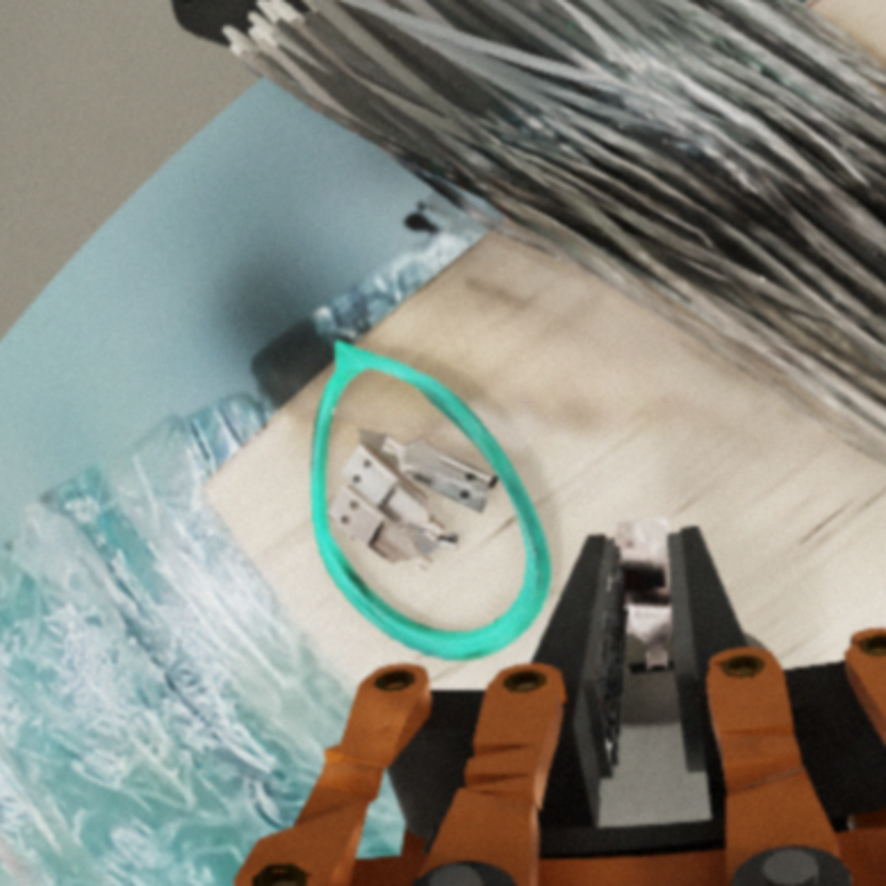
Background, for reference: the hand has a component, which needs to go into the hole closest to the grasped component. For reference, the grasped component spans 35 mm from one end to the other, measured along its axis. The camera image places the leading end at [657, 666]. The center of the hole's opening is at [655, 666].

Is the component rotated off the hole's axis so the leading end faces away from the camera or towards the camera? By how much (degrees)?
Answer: 14° towards

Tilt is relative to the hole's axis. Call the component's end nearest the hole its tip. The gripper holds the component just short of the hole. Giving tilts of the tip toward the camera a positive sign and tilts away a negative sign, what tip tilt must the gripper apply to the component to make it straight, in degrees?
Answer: -14°

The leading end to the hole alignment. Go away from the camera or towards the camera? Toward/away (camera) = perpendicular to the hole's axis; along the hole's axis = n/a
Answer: Away

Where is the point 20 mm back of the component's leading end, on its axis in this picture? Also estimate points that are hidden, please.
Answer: [648, 584]

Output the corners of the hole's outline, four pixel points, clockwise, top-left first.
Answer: [628, 663], [683, 659], [684, 669], [627, 674]

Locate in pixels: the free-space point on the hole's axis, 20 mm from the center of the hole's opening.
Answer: [646, 590]

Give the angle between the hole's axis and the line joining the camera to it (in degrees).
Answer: 63

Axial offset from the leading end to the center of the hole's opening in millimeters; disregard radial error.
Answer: 2 mm

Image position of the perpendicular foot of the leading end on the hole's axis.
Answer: [655, 659]

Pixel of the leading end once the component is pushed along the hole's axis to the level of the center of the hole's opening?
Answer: [658, 673]

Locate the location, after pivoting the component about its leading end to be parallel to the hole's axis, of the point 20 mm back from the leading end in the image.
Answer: [648, 588]
